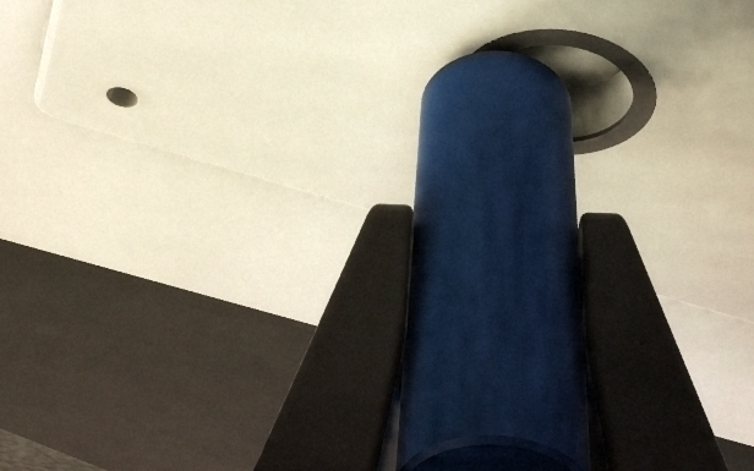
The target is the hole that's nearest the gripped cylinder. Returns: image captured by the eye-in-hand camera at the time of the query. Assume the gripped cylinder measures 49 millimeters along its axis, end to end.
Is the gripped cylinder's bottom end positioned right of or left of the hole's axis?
left
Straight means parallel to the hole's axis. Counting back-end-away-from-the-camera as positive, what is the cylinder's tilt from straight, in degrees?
-10.0 degrees
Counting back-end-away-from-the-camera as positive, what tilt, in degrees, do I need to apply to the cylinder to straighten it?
10.0 degrees
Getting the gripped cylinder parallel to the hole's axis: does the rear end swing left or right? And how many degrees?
left, 4.0°
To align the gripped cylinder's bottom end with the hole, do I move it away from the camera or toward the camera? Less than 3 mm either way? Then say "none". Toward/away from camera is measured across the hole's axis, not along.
none
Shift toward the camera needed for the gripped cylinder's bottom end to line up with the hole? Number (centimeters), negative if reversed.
-0.1
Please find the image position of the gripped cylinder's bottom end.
(495, 105)
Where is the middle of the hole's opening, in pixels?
(555, 95)
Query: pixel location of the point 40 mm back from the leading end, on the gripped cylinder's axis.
(493, 408)
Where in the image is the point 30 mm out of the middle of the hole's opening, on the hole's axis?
(537, 335)
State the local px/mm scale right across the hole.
9.1
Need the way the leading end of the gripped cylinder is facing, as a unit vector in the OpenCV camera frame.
[0.05, -0.65, 0.76]
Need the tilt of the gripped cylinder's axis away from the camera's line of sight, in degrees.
41.8°
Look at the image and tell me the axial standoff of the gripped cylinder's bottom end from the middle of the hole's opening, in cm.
0.3 cm
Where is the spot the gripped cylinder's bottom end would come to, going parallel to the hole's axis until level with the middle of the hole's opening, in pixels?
(497, 87)
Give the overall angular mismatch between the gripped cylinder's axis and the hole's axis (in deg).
10.8°
